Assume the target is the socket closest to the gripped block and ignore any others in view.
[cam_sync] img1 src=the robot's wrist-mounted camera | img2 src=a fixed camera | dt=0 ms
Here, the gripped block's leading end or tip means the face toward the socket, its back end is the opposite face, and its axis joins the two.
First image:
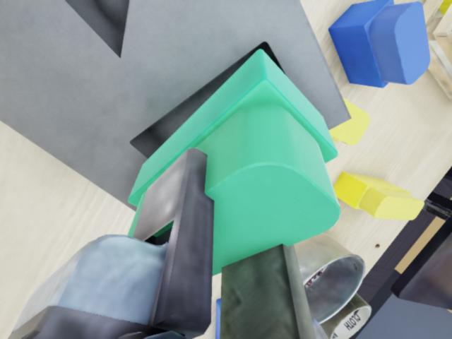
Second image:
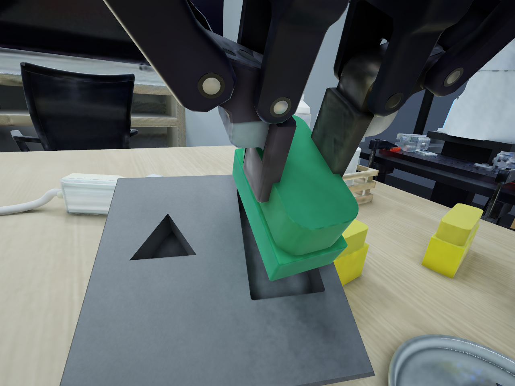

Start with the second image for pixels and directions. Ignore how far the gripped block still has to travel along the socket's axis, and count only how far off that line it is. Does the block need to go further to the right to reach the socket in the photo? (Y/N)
Y
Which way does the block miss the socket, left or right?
left
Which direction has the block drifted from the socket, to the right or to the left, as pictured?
It has drifted to the left.
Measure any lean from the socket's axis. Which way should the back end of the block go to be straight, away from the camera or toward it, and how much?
Away from the camera, 4 degrees.
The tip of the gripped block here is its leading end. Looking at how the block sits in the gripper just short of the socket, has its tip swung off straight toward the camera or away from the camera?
Its tip has swung 4° away from the camera.
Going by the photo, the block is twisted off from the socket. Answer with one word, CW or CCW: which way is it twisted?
CCW
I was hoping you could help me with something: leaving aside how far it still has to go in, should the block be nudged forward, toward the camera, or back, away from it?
forward
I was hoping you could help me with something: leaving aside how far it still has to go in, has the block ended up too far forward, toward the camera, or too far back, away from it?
back
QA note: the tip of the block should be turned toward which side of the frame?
Right
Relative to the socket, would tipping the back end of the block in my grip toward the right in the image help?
No
